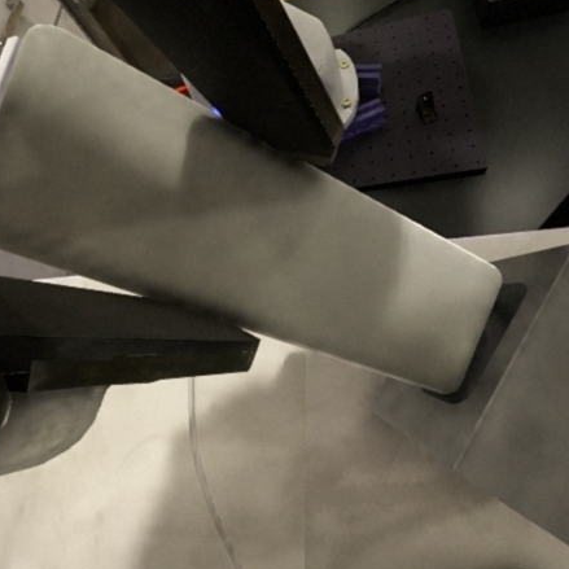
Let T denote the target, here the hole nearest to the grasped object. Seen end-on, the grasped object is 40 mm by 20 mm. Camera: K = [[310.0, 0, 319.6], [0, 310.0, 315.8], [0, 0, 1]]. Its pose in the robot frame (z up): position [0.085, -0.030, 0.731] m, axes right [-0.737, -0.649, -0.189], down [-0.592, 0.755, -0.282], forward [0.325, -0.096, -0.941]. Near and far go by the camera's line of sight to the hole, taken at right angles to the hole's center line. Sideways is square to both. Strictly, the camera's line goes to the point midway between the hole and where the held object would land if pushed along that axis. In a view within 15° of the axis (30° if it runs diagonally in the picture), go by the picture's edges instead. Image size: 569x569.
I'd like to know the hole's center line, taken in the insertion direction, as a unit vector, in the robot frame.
[-0.86, -0.11, -0.49]

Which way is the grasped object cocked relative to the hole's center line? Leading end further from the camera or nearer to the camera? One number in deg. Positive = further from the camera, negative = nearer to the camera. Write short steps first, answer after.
If it were straight, the grasped object would be seen about 58° from end-on
It's seen about 47° from end-on
Its tail end leans 58 - 47 = 11° nearer to the camera, so its leading end points further from the camera
Final answer: 11

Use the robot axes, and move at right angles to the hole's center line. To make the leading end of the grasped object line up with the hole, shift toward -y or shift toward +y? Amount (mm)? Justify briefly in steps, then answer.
Move toward the bottom of the picture ≈ 0.8 mm, along [0.06, 0.94, -0.32]
Move further from the camera ≈ 1.7 mm, along [0.50, -0.31, -0.81]
y: 0.8 × 0.94 + 1.7 × -0.31 = 0.2 mm
Final answer: +y, 0.2 mm

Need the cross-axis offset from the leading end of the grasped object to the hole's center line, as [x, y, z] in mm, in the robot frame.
[0.9, 0.2, -1.6]

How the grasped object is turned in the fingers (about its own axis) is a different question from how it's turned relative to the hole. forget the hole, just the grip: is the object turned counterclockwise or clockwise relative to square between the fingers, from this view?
counterclockwise

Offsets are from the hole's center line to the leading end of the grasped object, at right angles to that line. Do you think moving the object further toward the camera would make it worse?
Yes

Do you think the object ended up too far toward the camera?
Yes

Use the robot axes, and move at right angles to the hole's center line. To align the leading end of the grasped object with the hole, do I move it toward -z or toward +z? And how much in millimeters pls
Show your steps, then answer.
Move toward the bottom of the picture ≈ 0.8 mm, along [0.06, 0.94, -0.32]
Move further from the camera ≈ 1.7 mm, along [0.50, -0.31, -0.81]
z: 0.8 × -0.32 + 1.7 × -0.81 = -1.6 mm
Final answer: -z, 1.6 mm

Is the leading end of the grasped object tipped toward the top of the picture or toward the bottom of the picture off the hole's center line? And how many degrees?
up, 11 deg

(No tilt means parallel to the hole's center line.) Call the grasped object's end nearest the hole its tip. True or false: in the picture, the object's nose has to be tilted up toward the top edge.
False

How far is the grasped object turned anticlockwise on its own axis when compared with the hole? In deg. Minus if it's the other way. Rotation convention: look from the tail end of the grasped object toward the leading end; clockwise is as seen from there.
-6
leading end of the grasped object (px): [462, 330]
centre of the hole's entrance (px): [470, 339]
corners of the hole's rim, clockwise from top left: [475, 287], [534, 280], [462, 409], [416, 389]
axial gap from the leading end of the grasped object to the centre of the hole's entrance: 5.2 mm
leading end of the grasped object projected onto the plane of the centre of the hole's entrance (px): [474, 339]
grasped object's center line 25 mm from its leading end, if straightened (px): [402, 284]
